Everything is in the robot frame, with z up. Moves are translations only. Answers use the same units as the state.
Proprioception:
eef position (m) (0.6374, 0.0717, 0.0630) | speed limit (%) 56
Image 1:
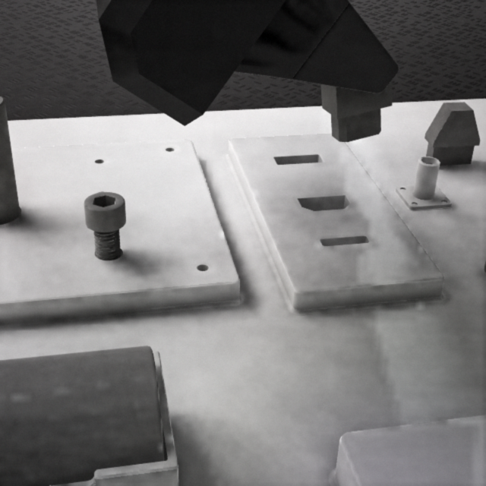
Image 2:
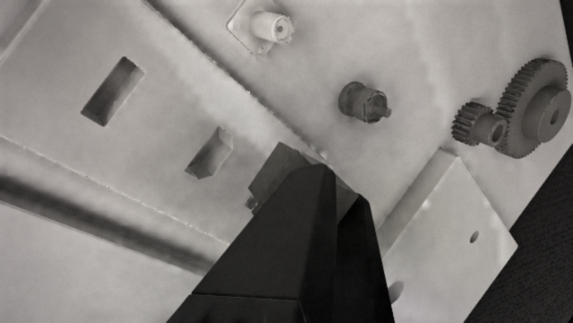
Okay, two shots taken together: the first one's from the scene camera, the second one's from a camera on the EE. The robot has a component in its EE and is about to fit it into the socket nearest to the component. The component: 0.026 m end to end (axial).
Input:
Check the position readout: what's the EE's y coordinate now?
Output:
0.0717 m

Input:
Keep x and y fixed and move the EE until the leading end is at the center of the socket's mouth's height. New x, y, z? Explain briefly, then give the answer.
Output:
Now at (0.6374, 0.0717, 0.0630)
Move by (0.0000, 0.0000, -0.0279)
x: 0.6374 + 0.0000 = 0.6374
y: 0.0717 + 0.0000 = 0.0717
z: 0.0630 - 0.0279 = 0.0351
Answer: (0.6374, 0.0717, 0.0351)

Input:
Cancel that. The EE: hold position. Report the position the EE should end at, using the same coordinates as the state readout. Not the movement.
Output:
(0.6374, 0.0717, 0.0630)
